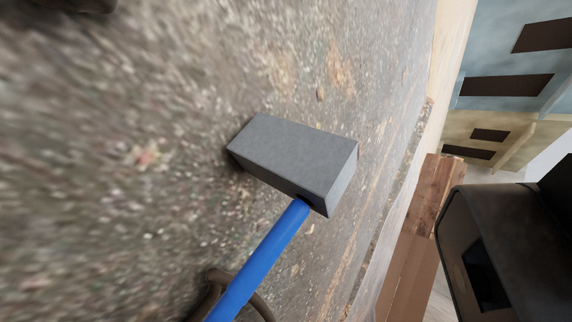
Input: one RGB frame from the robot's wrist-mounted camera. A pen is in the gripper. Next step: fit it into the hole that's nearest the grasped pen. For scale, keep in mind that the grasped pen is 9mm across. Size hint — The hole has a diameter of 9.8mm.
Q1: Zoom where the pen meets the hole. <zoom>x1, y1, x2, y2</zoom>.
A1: <zoom>230, 170, 350, 290</zoom>
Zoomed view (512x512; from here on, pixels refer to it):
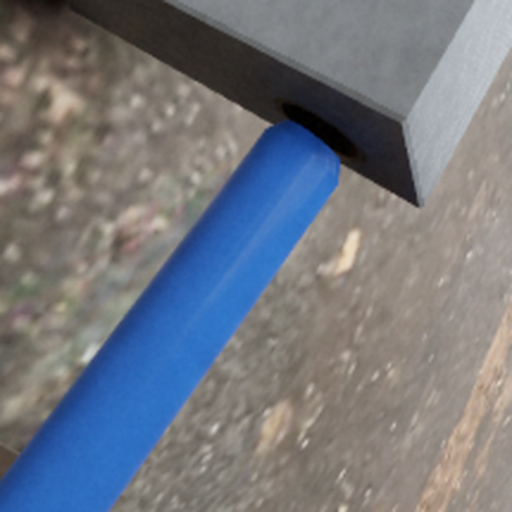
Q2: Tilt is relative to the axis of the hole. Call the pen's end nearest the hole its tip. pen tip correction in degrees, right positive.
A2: -4
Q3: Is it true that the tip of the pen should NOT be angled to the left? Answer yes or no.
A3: no
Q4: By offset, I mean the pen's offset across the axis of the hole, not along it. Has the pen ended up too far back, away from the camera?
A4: No
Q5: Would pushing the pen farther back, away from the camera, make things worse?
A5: No
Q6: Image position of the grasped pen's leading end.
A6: x=312, y=141
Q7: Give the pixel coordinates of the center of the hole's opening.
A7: x=319, y=130
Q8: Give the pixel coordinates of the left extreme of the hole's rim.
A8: x=280, y=104
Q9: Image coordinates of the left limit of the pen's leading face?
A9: x=278, y=115
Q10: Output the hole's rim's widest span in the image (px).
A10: 93 px
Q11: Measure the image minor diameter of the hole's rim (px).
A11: 21 px
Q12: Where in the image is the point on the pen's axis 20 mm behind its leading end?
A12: x=189, y=310
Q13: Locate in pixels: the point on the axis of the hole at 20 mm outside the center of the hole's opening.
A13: x=215, y=296
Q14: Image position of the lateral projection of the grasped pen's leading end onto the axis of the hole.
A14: x=308, y=148
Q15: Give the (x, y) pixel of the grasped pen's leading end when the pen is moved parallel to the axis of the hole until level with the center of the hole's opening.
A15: x=324, y=122
